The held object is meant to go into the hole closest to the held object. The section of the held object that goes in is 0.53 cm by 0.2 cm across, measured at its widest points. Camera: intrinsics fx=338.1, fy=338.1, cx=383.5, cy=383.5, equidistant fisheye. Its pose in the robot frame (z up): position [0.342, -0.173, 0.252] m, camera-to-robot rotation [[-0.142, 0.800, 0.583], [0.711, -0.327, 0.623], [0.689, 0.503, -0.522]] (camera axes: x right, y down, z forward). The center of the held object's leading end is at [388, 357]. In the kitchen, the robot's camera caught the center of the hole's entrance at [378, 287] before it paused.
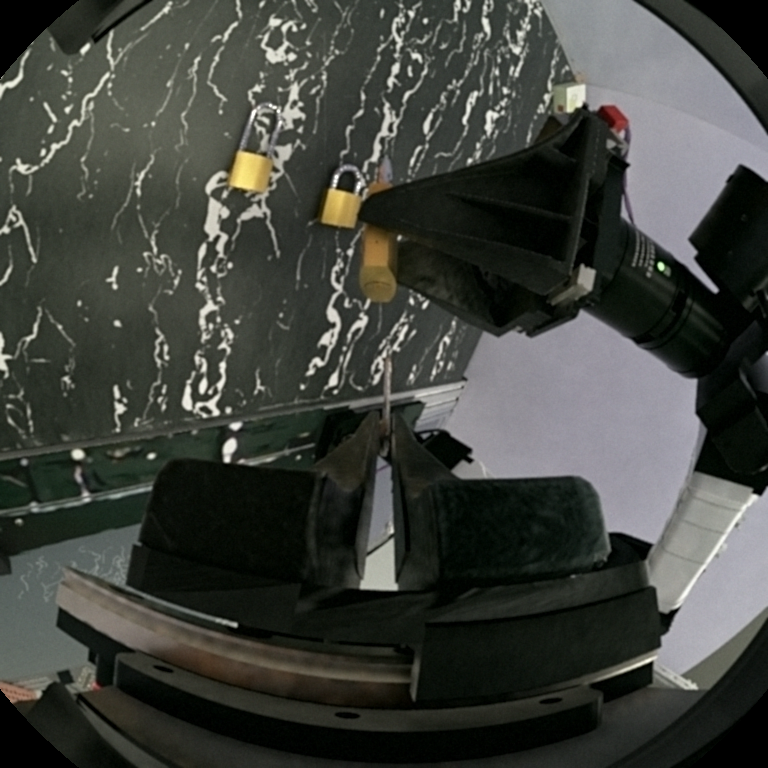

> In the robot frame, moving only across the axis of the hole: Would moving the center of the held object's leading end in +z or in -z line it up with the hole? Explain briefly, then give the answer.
Move right ≈ -6.0 mm, along [-0.09, 0.70, 0.71]
Move away from the camera ≈ 2.2 mm, along [0.62, 0.60, -0.51]
z: -6.0 × 0.71 + 2.2 × -0.51 = -5.4 mm
Final answer: -z

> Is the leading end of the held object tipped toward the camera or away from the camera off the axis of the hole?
Toward

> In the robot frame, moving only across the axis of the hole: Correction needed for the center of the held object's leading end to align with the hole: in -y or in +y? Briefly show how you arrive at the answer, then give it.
Move right ≈ -6.0 mm, along [-0.09, 0.70, 0.71]
Move away from the camera ≈ 2.2 mm, along [0.62, 0.60, -0.51]
y: -6.0 × 0.7 + 2.2 × 0.6 = -2.9 mm
Final answer: -y

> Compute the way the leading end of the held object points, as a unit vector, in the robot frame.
[-0.85, 0.30, -0.43]

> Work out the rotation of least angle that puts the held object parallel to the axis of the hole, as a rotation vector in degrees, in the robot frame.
[1, -5, -5]

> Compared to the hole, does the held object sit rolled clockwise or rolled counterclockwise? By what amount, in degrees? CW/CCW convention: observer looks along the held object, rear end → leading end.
Unclear from this view: somewhere between 3° clockwise and 34° counterclockwise. I'd look again from closer, or from another side.

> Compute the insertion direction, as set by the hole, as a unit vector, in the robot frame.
[-0.78, 0.39, -0.49]
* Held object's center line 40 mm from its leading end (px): [384, 451]
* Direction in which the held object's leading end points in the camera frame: [0.04, -1.00, -0.08]
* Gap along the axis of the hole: 31.4 mm
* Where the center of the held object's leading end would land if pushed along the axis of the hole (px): [391, 286]
